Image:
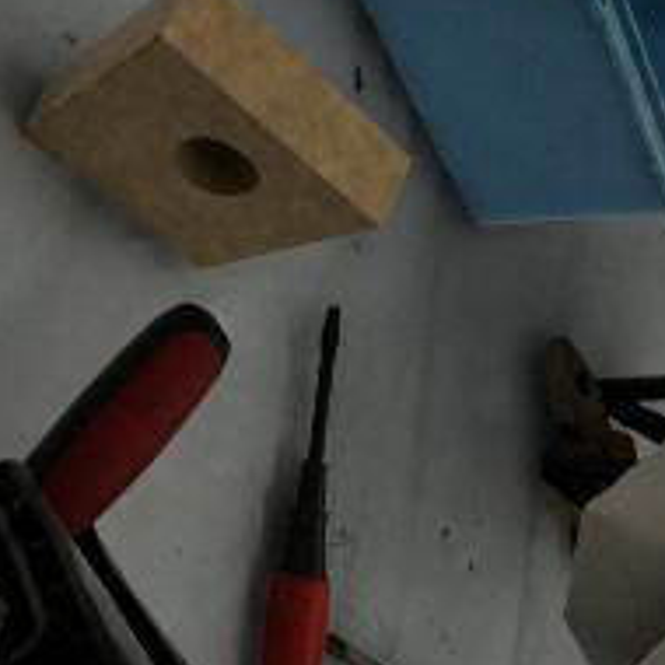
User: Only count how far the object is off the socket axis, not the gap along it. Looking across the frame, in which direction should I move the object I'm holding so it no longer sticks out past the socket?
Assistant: To the left.
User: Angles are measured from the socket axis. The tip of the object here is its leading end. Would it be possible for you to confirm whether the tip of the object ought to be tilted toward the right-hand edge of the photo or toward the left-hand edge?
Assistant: It ought to be tilted toward the left-hand edge.
